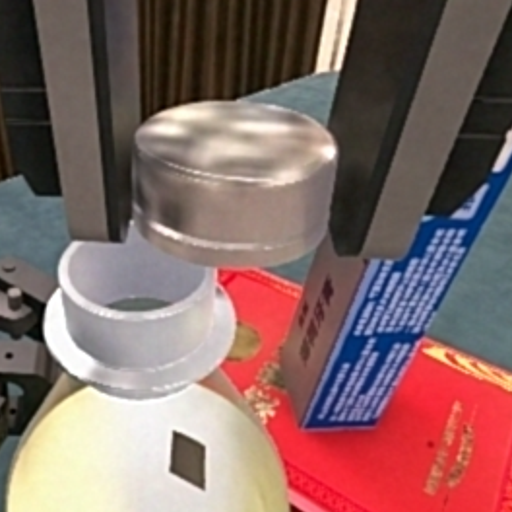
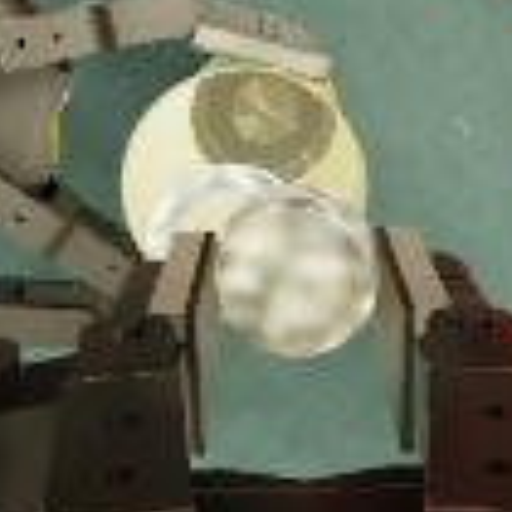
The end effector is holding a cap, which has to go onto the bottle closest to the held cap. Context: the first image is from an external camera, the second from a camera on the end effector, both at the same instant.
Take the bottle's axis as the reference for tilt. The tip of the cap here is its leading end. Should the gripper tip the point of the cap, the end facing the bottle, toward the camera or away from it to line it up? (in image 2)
Toward the camera
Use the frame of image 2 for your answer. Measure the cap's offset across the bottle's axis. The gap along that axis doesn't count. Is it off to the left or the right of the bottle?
right
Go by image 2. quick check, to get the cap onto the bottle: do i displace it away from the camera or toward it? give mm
away from the camera, 3.8 mm
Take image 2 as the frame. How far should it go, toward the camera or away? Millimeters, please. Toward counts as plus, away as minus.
-3.8 mm
